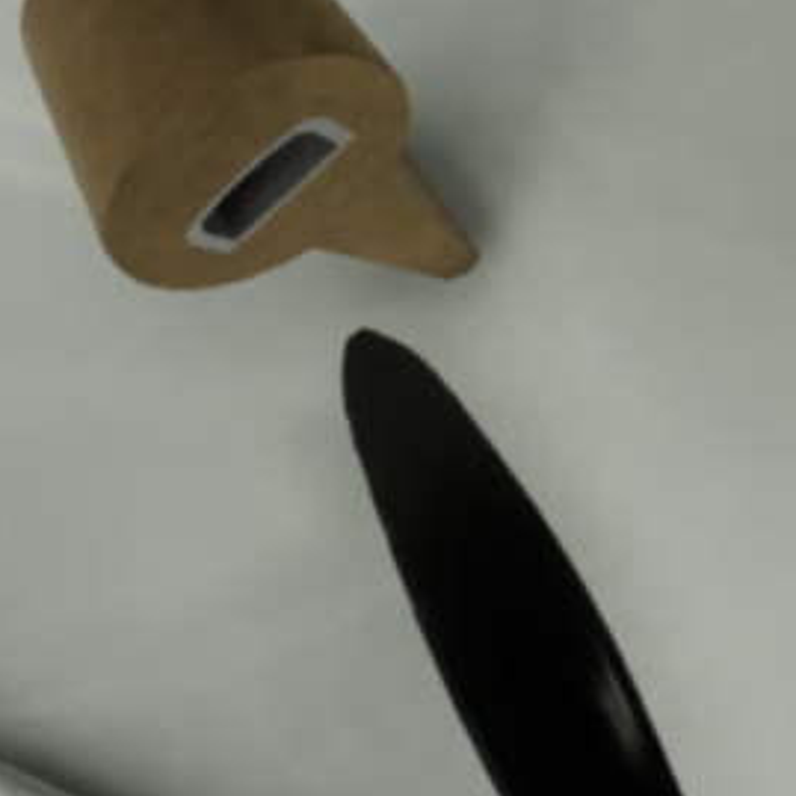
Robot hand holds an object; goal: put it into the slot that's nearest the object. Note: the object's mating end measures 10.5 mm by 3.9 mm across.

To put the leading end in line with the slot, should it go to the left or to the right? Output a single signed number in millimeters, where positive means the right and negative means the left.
-0.4
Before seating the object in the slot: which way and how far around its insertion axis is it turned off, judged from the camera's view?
clockwise 17°
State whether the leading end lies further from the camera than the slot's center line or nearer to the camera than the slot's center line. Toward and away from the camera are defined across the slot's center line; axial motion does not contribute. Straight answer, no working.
Further
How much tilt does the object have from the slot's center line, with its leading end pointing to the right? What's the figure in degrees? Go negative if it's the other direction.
1
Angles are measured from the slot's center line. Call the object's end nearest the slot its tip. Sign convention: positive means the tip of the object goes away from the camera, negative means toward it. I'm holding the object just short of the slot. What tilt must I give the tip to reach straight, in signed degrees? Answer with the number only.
-2
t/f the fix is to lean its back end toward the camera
false
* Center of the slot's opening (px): (265,186)
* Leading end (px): (357,334)
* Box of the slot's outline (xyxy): [203, 132, 339, 240]
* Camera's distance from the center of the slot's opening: 6.1 cm
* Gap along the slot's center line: 11.8 mm
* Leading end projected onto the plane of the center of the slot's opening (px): (294,226)
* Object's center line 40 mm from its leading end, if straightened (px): (599,765)
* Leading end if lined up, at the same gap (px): (334,304)
